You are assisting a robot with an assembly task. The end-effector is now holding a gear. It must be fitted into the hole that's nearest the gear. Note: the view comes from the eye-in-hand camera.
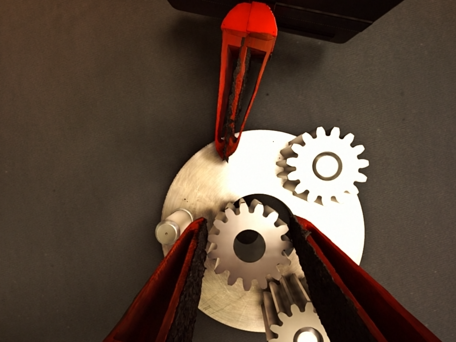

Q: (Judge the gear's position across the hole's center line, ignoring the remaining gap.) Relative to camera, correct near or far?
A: Far
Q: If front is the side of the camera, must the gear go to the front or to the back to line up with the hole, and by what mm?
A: To the back, 4 mm.
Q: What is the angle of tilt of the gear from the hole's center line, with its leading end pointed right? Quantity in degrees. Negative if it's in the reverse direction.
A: -1
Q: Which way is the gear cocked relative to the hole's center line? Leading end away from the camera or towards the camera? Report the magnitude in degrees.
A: away, 4 deg
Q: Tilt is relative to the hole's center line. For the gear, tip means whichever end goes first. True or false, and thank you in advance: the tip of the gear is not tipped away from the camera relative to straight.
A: False
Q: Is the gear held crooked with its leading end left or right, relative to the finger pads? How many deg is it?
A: 0 deg
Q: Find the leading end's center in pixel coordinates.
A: (246, 231)
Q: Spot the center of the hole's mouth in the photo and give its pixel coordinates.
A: (259, 230)
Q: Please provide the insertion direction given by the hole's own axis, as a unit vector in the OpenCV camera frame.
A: [0.05, 0.00, 1.00]
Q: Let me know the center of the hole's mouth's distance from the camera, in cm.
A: 12.5 cm
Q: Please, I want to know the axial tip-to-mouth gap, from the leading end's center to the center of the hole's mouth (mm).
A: 8 mm
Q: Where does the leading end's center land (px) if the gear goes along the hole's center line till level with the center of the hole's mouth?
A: (245, 227)
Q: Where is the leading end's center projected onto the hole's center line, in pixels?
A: (260, 235)
